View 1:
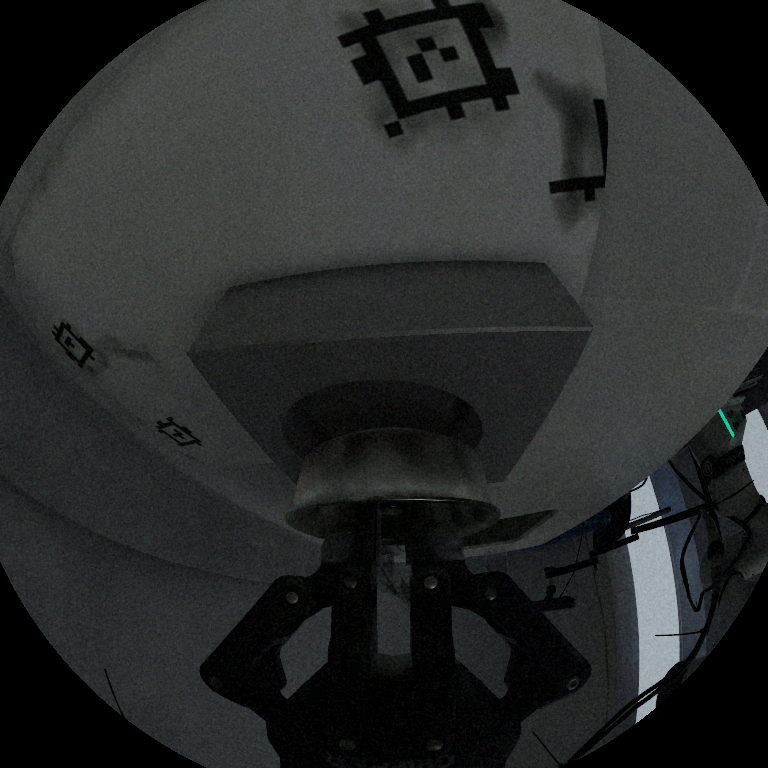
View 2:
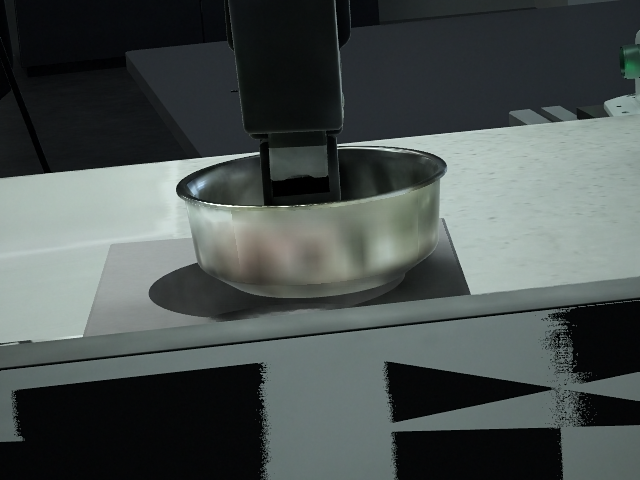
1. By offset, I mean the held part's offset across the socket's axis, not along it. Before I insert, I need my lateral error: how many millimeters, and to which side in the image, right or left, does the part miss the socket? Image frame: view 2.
12.8 mm, right
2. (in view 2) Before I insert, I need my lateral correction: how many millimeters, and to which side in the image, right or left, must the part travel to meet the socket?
12.8 mm, left
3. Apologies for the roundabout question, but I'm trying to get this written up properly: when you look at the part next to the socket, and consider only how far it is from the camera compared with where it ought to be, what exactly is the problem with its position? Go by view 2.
It's too far from the camera
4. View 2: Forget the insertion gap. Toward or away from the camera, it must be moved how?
Toward the camera
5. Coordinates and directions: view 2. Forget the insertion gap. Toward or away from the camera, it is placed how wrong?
Too far away from the camera
